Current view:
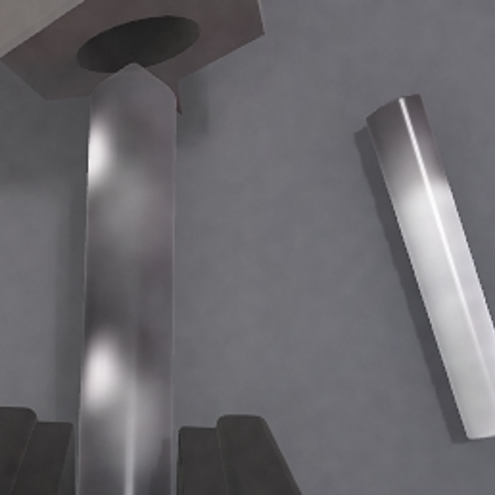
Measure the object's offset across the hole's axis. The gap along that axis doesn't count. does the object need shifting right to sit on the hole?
yes
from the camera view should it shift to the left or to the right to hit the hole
to the right
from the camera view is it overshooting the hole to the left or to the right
to the left
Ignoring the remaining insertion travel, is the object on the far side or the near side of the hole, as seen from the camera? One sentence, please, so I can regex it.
It is on the far side.
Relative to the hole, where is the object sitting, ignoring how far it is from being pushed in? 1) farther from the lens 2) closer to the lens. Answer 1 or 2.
1
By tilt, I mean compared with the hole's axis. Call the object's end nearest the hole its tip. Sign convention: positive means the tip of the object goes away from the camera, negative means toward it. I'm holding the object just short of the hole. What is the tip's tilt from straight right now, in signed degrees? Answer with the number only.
14
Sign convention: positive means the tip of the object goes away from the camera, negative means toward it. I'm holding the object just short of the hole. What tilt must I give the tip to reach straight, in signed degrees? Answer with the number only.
-14
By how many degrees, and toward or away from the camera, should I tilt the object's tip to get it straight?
14 degrees, toward the camera.
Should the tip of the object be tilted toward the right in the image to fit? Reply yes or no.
no
